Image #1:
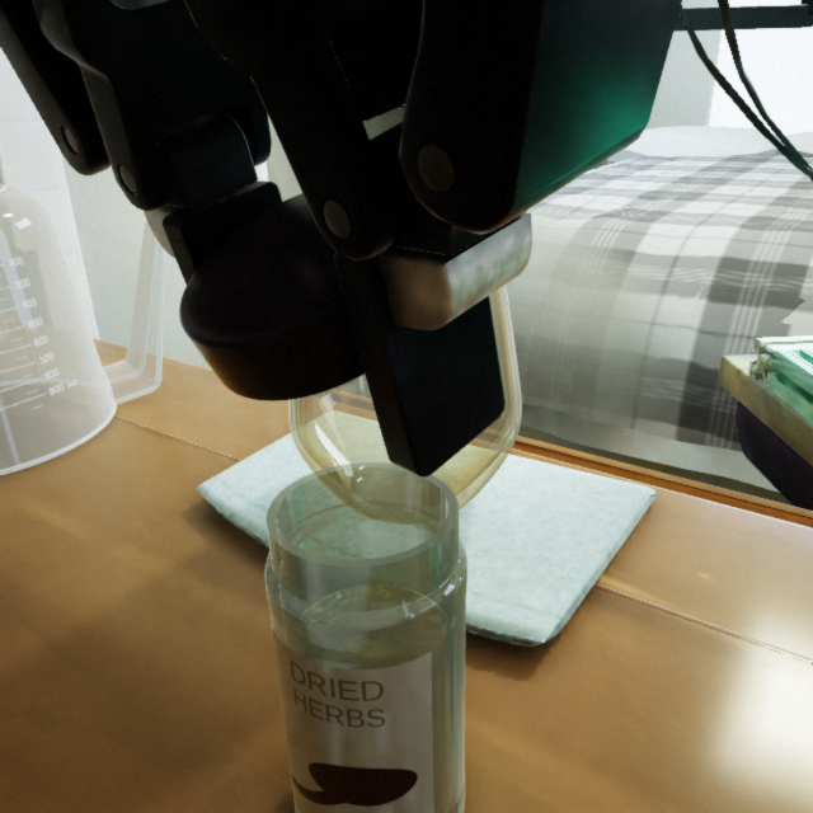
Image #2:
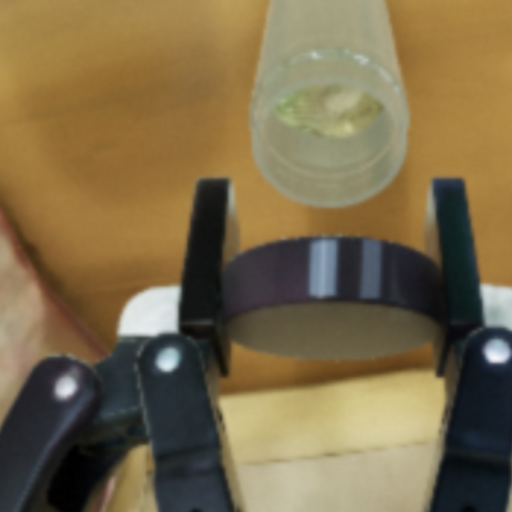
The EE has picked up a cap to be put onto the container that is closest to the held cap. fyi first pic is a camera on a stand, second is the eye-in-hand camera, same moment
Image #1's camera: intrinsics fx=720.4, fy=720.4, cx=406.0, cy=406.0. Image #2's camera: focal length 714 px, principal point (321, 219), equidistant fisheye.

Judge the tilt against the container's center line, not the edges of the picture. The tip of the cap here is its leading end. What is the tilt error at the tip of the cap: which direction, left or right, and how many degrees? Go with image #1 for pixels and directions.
Right, 22°
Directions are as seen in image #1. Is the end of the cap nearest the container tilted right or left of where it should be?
right
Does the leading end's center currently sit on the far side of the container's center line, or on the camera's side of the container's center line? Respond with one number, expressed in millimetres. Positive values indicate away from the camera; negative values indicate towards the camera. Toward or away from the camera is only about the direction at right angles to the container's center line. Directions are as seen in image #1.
-3
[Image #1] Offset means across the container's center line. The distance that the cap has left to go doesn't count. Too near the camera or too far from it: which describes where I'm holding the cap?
Too near the camera.
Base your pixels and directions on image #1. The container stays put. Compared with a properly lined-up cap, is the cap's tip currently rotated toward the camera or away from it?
The tip is rotated 17° away from the camera.
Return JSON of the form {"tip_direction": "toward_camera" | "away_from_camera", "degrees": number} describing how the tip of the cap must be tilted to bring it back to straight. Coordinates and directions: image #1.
{"tip_direction": "toward_camera", "degrees": 17}
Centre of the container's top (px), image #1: (363, 508)
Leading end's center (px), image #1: (329, 308)
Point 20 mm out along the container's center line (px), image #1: (357, 418)
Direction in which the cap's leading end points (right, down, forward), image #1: [0.36, 0.68, 0.64]
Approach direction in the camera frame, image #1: [0.03, 0.91, 0.41]
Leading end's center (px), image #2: (331, 278)
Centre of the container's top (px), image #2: (329, 145)
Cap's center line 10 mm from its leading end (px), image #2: (331, 325)
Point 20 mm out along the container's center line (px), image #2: (329, 192)
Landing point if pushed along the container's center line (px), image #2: (329, 162)
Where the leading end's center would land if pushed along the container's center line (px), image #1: (344, 518)
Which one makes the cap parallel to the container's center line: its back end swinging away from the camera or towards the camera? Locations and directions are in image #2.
Towards
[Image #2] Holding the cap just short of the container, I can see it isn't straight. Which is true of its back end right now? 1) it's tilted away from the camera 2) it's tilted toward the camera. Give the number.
1
